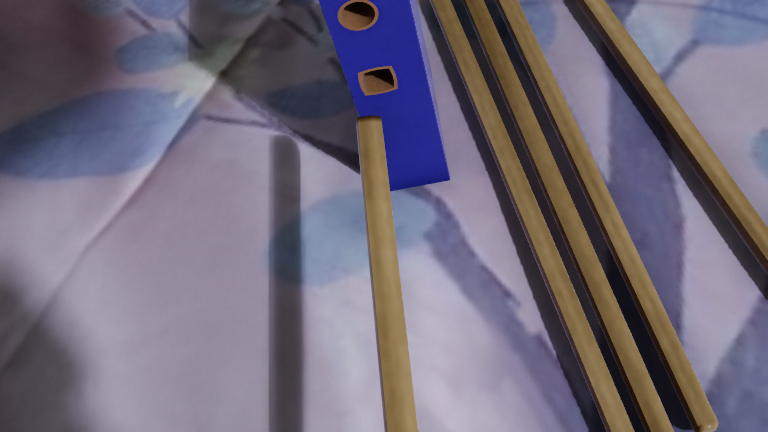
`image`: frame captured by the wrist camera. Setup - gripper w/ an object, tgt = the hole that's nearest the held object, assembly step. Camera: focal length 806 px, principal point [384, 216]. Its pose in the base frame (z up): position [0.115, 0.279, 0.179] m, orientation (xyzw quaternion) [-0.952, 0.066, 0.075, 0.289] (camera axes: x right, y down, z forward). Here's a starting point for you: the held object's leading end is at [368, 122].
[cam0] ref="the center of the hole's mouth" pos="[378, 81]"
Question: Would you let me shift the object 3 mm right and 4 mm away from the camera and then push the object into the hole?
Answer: Not yet. That move goes the wrong way. Twist the object 13° counterclockwise, as seen from its back end. Shift the object 3 mm right and 4 mm towards the camera. Then slide it straight in.

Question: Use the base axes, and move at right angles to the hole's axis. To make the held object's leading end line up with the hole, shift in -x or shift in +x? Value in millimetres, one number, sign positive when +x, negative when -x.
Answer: 4

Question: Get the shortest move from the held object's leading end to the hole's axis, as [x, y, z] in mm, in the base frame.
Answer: [3.6, 0.0, 3.2]

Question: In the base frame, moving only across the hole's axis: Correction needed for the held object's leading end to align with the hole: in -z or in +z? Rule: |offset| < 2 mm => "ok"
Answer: +z

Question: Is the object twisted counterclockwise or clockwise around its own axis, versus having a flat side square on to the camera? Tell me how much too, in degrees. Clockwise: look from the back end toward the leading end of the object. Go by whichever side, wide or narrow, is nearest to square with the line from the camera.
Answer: 5° clockwise

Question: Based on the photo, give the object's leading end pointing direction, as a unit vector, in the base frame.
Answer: [-0.01, 1.00, -0.03]

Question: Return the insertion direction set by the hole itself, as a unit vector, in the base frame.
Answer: [-0.01, 1.00, 0.00]
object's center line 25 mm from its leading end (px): [378, 210]
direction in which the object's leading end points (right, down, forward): [-0.09, -0.81, 0.58]
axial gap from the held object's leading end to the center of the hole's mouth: 9 mm
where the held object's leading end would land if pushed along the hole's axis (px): [365, 93]
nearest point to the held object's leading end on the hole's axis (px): [381, 110]
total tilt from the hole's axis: 2°
